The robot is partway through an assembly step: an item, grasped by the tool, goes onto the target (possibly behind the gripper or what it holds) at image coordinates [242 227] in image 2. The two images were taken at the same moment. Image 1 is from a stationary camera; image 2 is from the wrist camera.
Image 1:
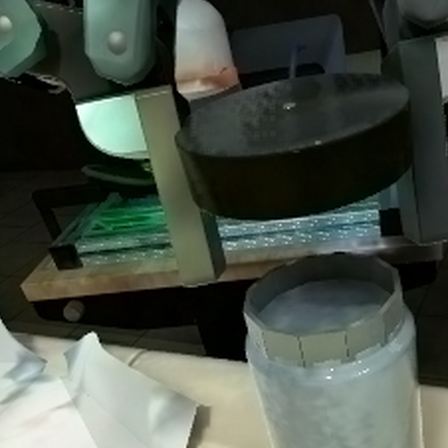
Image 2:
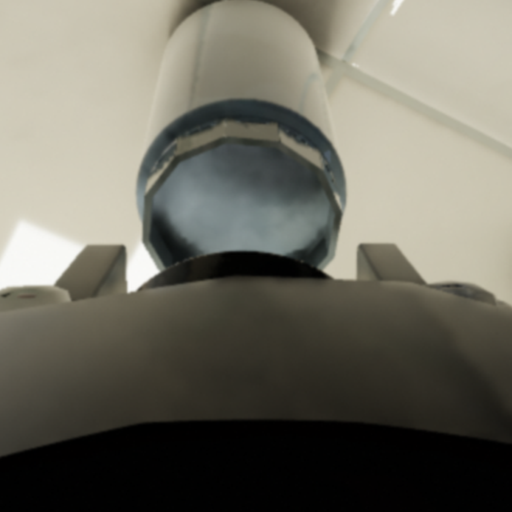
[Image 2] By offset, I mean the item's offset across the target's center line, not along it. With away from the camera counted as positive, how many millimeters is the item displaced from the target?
7.1 mm

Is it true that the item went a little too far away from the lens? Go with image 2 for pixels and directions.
Yes

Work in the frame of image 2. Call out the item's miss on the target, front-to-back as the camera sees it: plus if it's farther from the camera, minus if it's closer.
+7.1 mm
